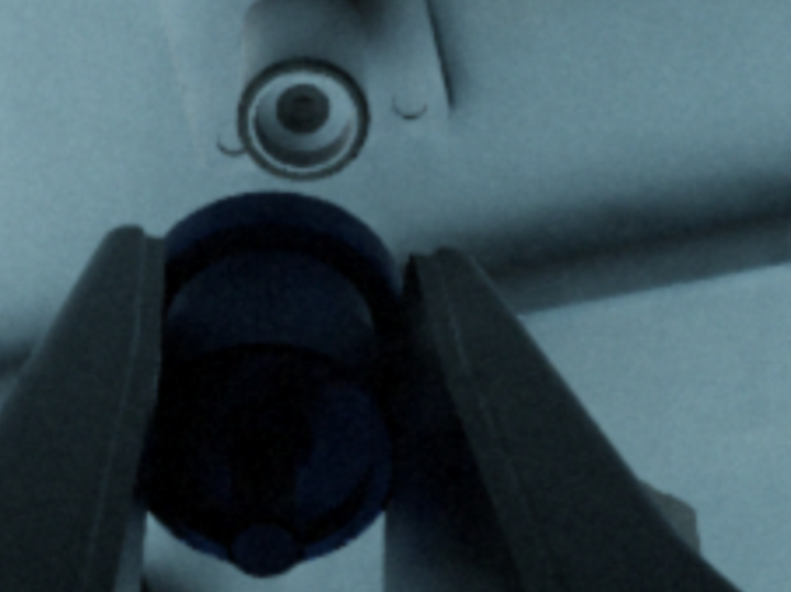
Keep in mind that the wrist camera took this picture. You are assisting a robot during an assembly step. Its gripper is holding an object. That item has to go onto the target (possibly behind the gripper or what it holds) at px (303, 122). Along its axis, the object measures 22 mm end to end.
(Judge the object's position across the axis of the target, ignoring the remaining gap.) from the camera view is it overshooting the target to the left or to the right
to the left
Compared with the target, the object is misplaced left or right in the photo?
Left
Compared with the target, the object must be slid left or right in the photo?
Right
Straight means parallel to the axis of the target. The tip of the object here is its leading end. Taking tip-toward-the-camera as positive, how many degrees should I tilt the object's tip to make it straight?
-6 degrees
